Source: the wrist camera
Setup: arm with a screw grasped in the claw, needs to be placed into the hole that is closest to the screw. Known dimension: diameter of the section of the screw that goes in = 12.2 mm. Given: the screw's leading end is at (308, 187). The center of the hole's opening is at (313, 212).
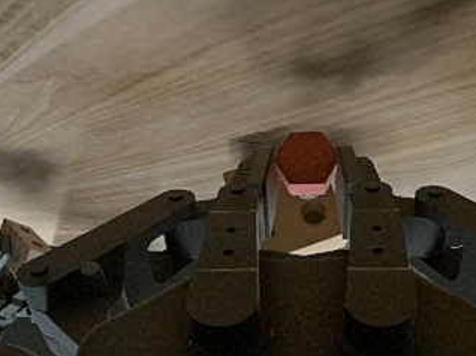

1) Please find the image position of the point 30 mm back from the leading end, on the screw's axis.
(306, 161)

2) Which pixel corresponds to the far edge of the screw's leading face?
(308, 174)

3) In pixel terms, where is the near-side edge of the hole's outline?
(313, 224)

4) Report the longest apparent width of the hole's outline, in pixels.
25 px

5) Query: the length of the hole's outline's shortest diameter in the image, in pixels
24 px

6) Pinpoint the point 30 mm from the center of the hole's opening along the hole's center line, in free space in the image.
(313, 195)

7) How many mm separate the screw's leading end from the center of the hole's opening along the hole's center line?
Unclear from this far: probably 14 to 36 mm. A closer look would help.

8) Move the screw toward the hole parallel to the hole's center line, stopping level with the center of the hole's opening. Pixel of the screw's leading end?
(308, 206)

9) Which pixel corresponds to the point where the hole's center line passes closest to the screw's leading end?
(313, 194)

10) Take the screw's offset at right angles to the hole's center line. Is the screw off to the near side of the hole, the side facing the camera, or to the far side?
far

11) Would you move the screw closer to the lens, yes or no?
Yes

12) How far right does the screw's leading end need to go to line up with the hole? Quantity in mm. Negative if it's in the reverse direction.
2.4

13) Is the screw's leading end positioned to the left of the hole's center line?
Yes
